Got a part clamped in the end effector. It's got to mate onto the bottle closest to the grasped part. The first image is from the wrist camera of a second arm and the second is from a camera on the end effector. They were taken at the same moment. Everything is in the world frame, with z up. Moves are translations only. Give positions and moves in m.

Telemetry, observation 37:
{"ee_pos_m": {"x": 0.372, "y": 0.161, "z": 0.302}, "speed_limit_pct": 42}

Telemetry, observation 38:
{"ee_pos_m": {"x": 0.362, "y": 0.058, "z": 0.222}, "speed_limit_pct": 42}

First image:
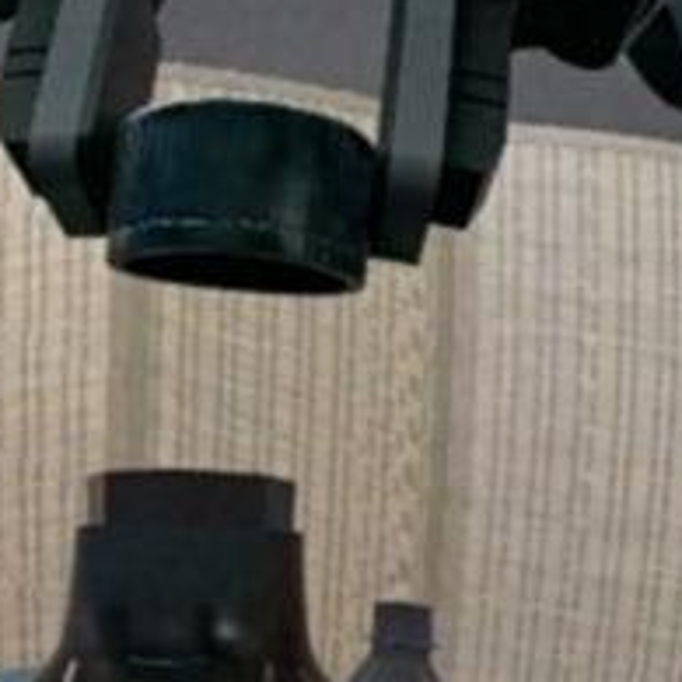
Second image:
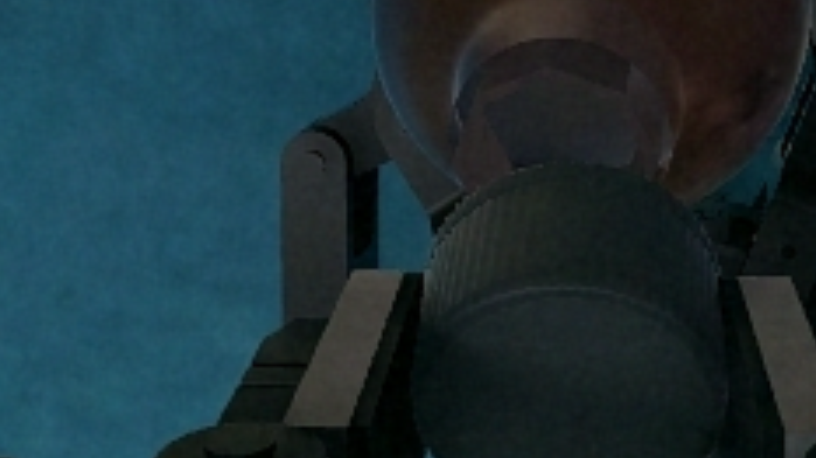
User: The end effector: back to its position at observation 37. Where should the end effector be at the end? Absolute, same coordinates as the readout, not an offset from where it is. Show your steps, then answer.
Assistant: Now at {"x": 0.362, "y": 0.058, "z": 0.222}
Move by {"x": 0.010, "y": 0.103, "z": 0.080}
x: 0.362 + 0.010 = 0.372
y: 0.058 + 0.103 = 0.161
z: 0.222 + 0.080 = 0.302
Answer: {"x": 0.372, "y": 0.161, "z": 0.302}
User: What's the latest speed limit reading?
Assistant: 42%
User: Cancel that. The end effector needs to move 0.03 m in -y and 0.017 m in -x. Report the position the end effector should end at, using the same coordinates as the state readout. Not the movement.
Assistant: {"x": 0.345, "y": 0.028, "z": 0.222}
